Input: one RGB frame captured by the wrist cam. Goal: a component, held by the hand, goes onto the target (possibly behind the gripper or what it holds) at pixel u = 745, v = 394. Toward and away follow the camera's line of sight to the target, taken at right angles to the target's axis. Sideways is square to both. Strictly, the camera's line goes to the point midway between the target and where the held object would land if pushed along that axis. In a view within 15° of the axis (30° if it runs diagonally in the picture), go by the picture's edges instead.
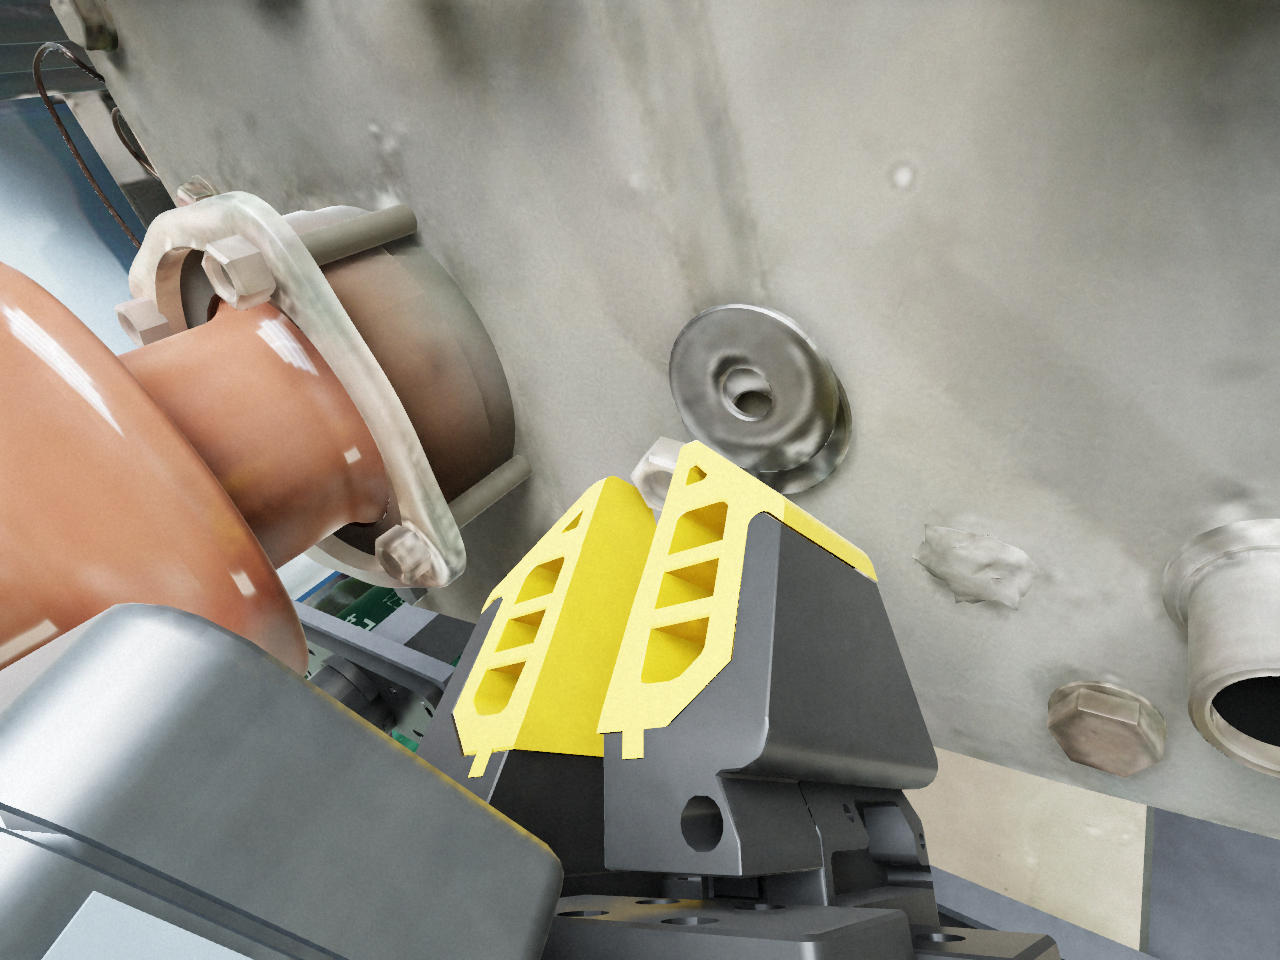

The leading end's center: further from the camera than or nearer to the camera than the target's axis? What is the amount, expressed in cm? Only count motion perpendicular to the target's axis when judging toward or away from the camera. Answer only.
further, 0.72 cm

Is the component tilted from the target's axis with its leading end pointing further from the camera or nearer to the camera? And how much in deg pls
further, 2°

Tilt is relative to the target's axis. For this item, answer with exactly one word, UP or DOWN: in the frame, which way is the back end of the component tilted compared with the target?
DOWN

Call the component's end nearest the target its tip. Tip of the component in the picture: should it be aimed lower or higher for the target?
lower

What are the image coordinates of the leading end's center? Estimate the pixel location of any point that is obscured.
(678, 468)

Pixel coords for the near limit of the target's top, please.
(804, 335)

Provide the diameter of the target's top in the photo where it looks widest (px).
185 px

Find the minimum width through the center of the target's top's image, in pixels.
150 px

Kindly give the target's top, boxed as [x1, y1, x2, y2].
[668, 305, 836, 473]

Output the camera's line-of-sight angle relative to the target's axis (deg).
38°

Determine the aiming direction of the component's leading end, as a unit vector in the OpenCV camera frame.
[0.40, -0.63, 0.67]

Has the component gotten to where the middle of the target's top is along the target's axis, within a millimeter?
no

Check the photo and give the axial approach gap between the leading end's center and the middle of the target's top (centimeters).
2.58 cm

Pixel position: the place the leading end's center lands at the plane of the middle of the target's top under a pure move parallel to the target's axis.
(732, 414)
